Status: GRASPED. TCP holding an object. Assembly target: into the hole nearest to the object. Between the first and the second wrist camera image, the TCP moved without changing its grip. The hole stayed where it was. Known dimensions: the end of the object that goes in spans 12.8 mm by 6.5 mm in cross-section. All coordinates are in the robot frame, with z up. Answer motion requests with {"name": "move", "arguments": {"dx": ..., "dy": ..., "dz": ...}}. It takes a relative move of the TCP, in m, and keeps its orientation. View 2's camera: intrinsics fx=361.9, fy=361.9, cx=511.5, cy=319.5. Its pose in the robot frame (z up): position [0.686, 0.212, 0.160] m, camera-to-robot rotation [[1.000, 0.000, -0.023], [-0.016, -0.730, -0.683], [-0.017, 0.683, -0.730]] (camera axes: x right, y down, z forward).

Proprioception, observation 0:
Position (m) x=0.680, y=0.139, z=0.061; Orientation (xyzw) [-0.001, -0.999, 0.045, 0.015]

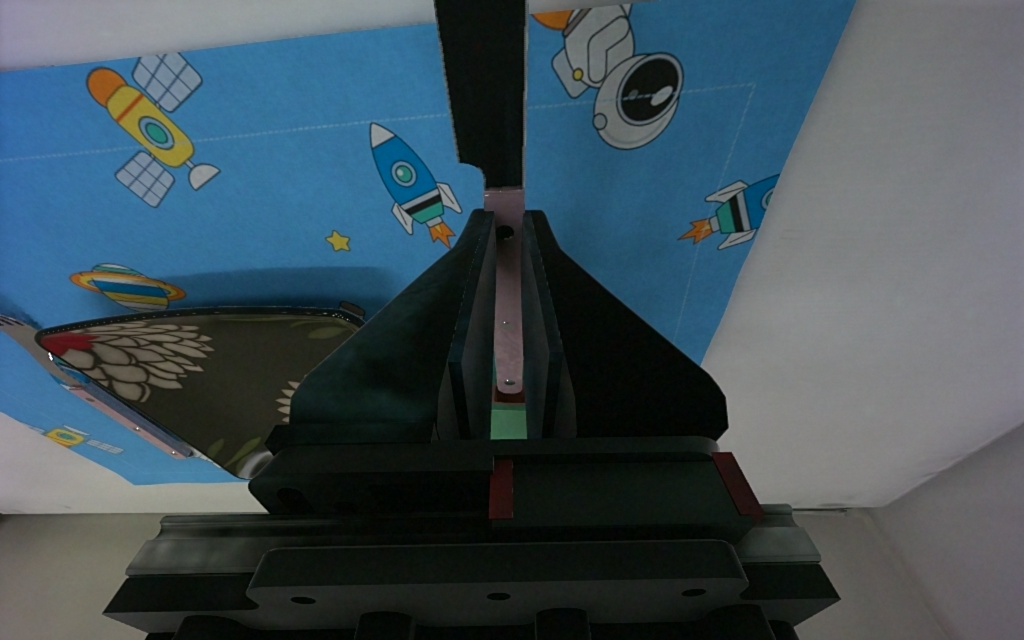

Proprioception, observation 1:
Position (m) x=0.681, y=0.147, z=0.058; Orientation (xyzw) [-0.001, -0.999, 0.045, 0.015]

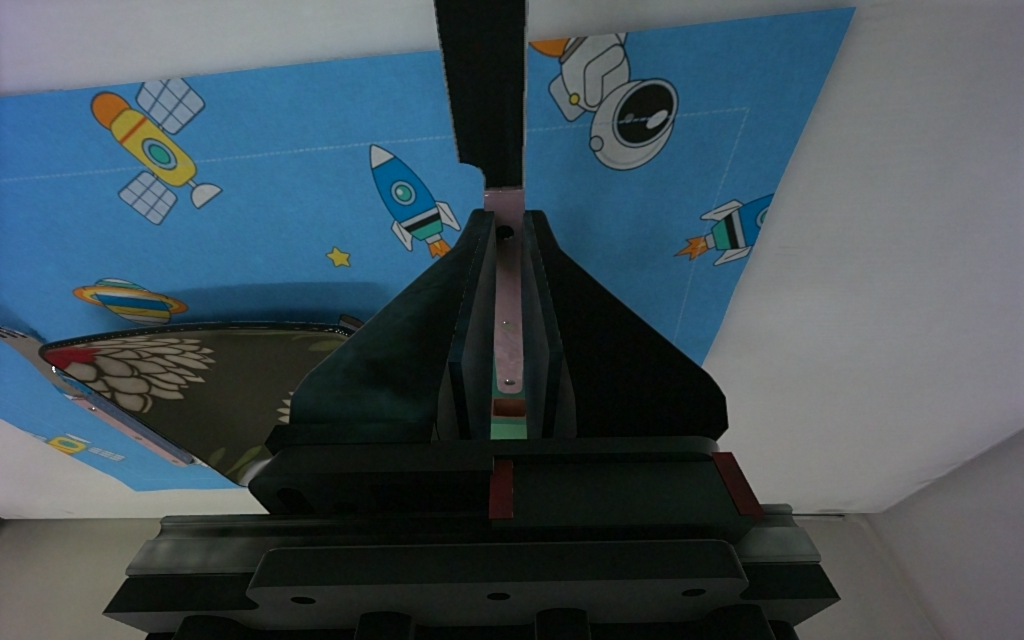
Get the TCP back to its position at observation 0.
{"name": "move", "arguments": {"dx": -0.001, "dy": -0.008, "dz": 0.003}}

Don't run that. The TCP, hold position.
{"name": "move", "arguments": {"dx": 0.000, "dy": 0.000, "dz": 0.000}}
